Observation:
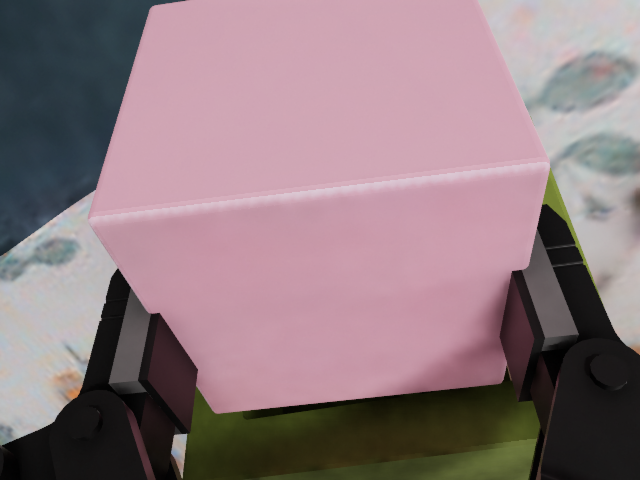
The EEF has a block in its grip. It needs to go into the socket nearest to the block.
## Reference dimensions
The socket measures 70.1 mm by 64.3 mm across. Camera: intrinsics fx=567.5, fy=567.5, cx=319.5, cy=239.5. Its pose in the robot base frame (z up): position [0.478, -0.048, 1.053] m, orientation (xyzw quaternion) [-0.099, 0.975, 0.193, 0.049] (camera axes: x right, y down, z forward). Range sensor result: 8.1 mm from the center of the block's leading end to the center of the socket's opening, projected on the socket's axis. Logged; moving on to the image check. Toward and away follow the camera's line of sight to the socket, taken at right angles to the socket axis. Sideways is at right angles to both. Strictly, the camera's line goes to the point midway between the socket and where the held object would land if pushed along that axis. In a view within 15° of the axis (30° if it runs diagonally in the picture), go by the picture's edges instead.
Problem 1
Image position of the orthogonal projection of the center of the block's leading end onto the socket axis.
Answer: (354, 276)
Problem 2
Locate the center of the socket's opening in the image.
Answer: (362, 291)
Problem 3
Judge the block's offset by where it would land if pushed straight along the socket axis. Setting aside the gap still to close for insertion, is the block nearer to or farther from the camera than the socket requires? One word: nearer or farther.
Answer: nearer
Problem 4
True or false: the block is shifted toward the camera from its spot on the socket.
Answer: True
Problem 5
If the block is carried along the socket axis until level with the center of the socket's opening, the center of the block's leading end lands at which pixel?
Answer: (353, 305)
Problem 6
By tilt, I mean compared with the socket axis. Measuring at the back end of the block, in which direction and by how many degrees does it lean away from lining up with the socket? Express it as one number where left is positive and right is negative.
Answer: -9.2°
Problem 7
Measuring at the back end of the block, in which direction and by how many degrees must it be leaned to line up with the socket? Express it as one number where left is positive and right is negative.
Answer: +9.2°
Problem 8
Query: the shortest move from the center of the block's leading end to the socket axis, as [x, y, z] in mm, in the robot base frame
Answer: [-1.5, -3.1, -3.3]
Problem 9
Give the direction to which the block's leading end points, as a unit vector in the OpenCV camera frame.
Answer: [0.15, 0.63, 0.76]
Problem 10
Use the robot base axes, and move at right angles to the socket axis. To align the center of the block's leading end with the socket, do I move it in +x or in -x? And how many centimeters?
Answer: -x, 0.2 cm
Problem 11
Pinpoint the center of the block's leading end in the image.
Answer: (346, 290)
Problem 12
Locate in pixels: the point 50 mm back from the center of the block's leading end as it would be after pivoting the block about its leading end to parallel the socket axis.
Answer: (280, 167)
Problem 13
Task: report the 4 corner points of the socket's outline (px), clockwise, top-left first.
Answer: (251, 228), (465, 179), (516, 379), (242, 420)
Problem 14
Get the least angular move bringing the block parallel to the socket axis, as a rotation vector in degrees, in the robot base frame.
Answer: [-5, 3, 7]
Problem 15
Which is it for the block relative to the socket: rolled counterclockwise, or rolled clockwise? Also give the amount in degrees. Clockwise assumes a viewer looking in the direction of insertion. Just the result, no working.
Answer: Counterclockwise, 1.2 degrees
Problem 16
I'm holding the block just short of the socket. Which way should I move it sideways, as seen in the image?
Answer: Right.
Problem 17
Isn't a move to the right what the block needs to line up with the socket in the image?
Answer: Yes
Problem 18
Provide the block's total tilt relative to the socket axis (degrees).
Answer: 9.2 degrees
